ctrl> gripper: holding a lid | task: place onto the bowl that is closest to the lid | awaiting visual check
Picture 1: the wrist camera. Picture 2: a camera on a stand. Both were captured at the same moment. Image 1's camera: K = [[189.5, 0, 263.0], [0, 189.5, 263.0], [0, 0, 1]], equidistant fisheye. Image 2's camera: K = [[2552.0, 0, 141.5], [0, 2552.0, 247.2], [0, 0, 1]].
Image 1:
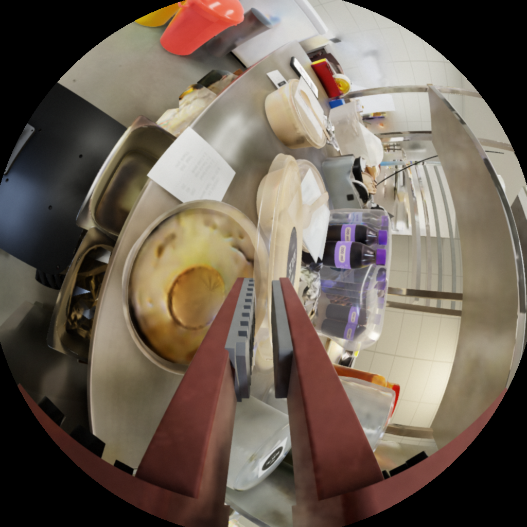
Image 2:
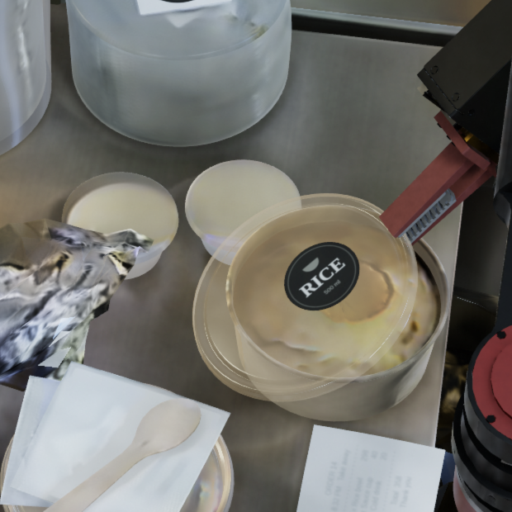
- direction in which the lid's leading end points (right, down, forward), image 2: [0.39, 0.52, 0.76]
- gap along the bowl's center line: 40.9 mm
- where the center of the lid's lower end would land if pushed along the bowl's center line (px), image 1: (246, 255)
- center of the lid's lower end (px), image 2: (303, 296)
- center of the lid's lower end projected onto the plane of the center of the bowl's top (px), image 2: (301, 335)
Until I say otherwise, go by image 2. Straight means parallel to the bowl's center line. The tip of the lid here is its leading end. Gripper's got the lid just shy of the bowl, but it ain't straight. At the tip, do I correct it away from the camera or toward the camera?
Toward
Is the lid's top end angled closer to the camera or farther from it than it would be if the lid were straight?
It's angled closer to the camera.
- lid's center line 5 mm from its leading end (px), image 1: (292, 258)
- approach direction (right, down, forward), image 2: [0.01, 0.62, 0.78]
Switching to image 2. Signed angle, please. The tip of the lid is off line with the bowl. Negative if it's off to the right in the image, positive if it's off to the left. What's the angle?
-22°
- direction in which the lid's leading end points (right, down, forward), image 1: [-0.96, -0.08, 0.27]
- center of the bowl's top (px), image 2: (337, 290)
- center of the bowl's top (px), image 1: (216, 293)
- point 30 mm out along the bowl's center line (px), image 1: (243, 301)
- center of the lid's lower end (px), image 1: (285, 257)
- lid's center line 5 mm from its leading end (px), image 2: (301, 292)
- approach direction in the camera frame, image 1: [-0.78, -0.07, 0.62]
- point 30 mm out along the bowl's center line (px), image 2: (340, 261)
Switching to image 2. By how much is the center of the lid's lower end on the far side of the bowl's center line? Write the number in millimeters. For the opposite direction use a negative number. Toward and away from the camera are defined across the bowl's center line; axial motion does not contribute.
-38.7
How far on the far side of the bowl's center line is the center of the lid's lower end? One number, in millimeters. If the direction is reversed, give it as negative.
-38.7
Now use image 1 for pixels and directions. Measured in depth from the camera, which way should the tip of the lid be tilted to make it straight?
Away from the camera
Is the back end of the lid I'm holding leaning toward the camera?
No.
